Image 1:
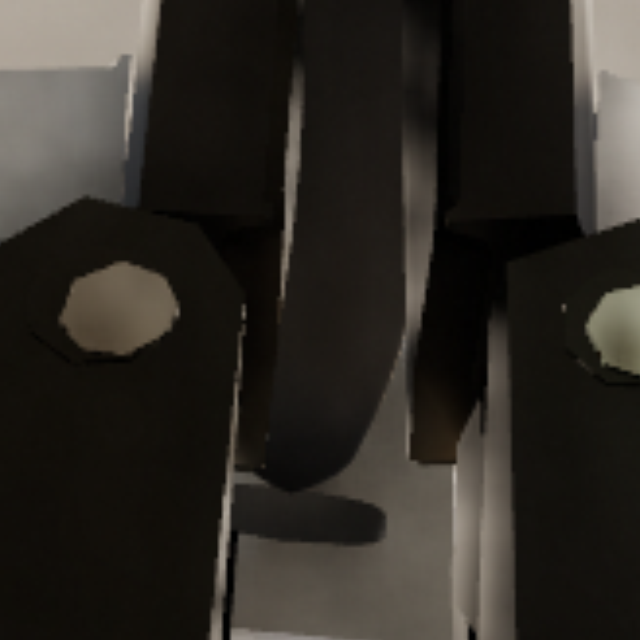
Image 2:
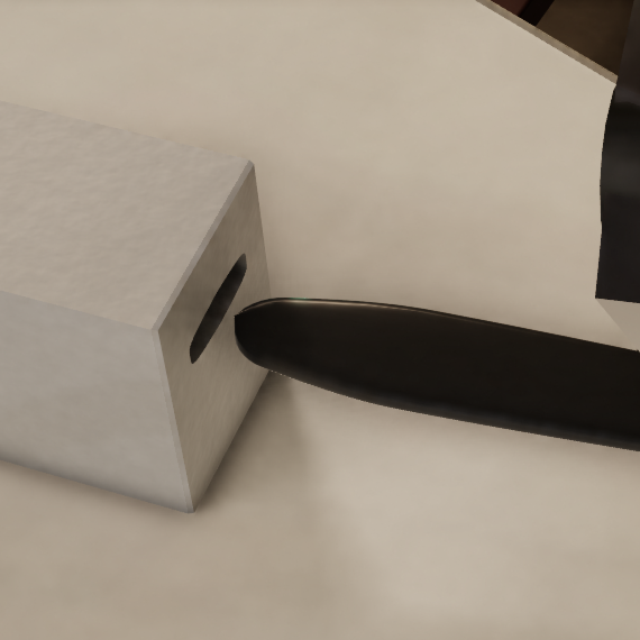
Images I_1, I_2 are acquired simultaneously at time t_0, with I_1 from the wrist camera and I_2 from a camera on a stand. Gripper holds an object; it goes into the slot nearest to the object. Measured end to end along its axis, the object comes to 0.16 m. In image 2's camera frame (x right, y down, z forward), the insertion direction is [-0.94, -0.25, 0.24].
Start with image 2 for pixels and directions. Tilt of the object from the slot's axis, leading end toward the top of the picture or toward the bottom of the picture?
Down

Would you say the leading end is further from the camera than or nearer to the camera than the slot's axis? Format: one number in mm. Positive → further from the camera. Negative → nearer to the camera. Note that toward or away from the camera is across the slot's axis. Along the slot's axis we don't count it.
1

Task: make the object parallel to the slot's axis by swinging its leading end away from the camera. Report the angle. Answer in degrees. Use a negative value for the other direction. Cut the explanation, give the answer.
4

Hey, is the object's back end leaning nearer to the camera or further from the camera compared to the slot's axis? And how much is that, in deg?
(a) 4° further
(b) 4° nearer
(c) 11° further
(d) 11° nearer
a

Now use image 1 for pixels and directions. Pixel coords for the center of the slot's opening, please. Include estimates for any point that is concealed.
(285, 513)

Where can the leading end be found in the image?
(292, 477)

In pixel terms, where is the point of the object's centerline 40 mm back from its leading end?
(331, 96)

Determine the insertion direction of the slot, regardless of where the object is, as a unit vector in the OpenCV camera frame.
[-0.20, 0.69, 0.70]

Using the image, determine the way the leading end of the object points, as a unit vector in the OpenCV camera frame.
[-0.10, 0.70, 0.70]

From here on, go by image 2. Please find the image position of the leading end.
(235, 325)

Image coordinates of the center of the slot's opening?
(218, 307)

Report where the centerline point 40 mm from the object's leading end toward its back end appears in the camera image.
(616, 394)

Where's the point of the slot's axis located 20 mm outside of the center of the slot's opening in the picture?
(400, 354)

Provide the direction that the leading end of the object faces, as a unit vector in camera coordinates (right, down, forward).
[-0.97, -0.18, 0.17]

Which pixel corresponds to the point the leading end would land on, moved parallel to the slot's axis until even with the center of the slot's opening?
(220, 321)

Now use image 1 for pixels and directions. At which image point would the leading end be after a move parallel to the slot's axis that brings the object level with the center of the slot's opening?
(288, 490)
